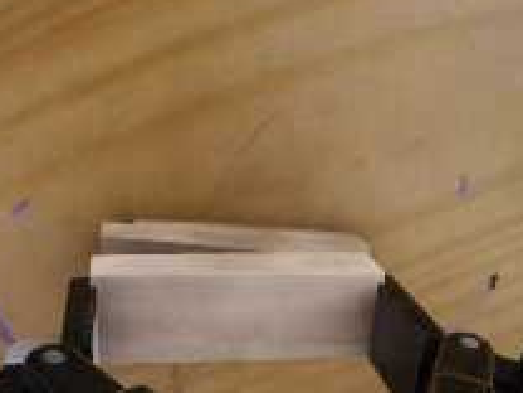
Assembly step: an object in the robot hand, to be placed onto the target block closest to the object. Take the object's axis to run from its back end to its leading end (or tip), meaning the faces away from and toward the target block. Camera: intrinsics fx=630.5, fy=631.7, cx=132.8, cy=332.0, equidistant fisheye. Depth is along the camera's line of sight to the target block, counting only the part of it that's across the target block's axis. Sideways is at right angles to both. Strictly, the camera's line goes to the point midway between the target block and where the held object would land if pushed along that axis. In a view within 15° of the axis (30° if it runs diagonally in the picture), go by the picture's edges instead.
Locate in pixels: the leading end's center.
[231, 295]

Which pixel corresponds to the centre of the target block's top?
[227, 288]

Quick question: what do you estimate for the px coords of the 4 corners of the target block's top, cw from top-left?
[99, 234], [358, 261], [340, 337], [92, 316]

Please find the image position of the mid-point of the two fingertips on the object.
[229, 293]

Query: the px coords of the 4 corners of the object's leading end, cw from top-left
[90, 255], [365, 252], [354, 331], [94, 338]

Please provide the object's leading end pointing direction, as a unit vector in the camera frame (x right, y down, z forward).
[-0.03, -0.46, 0.89]

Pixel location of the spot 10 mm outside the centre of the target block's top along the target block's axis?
[233, 301]

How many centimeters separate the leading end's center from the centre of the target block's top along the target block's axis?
1.00 cm

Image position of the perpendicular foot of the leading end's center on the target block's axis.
[233, 301]

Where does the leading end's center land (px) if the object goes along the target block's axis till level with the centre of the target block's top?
[225, 281]

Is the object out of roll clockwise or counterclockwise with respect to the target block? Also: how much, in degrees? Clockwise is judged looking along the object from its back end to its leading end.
6° counterclockwise

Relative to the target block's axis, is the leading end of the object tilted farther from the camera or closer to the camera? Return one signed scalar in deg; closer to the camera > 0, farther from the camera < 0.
2

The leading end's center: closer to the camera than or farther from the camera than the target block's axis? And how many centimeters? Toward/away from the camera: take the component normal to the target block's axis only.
0.20 cm closer

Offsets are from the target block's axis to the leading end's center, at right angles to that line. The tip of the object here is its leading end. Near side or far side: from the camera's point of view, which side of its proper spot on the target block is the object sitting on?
Near side
